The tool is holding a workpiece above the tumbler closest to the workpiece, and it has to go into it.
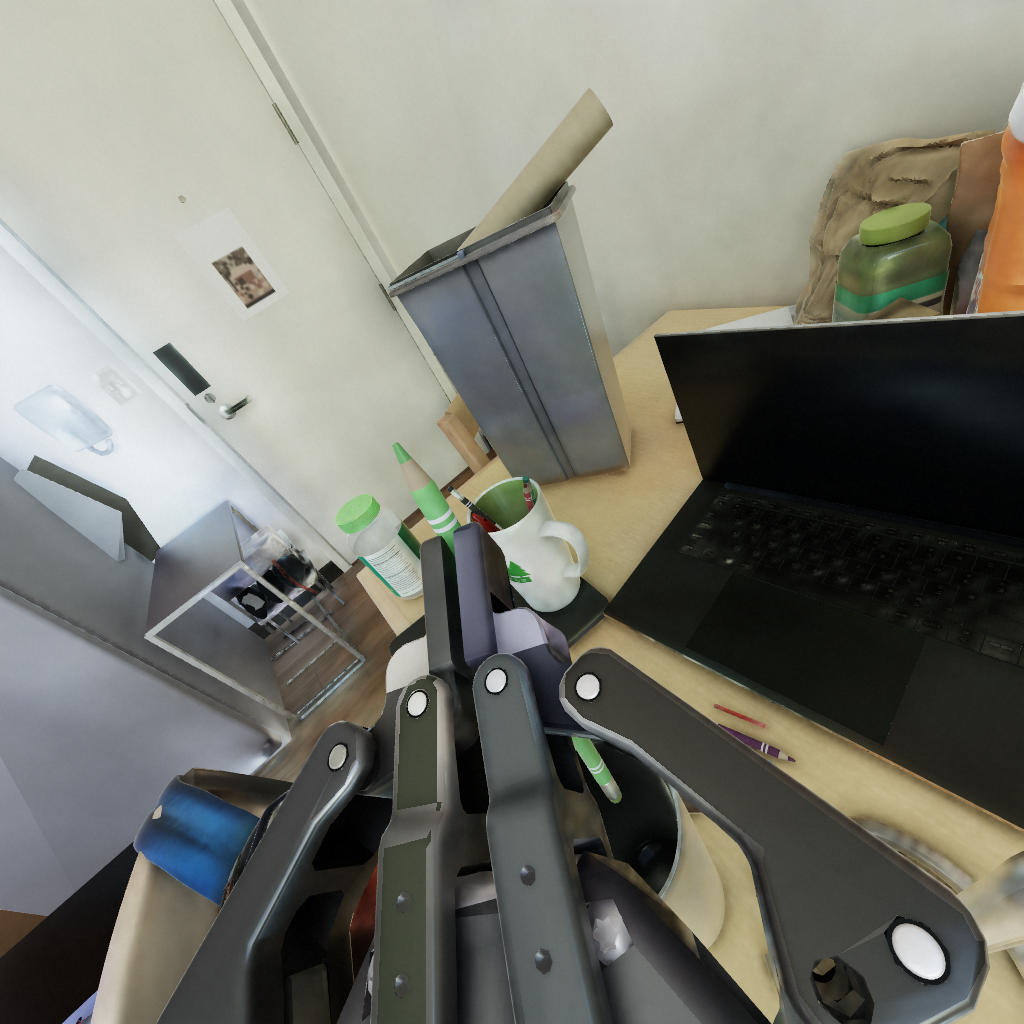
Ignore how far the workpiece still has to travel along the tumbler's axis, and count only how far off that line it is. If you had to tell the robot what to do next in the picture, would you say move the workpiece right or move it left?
I'd say move it left.
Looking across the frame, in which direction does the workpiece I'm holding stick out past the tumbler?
To the right.
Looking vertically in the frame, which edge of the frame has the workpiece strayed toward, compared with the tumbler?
The top edge
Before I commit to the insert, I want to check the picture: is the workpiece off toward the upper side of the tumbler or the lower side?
It's off toward the upper side in the picture.
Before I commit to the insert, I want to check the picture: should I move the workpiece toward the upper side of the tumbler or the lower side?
Move it toward the lower side in the picture.
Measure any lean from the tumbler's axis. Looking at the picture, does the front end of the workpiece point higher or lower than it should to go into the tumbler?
lower
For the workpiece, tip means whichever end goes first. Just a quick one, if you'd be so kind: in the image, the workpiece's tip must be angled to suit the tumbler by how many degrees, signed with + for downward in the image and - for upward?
-7°
